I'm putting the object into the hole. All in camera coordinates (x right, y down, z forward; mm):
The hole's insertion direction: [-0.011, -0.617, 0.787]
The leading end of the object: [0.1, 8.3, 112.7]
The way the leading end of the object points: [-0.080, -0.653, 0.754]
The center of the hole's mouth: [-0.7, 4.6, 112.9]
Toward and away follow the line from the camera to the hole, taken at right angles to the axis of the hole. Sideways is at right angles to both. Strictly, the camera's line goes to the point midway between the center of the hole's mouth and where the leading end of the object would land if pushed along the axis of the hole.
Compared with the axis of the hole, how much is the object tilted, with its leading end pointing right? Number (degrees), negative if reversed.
-4
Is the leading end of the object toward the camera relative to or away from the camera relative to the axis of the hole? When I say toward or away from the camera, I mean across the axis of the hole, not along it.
Away
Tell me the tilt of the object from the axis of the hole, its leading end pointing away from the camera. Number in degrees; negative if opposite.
-3
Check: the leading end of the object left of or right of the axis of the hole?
Right
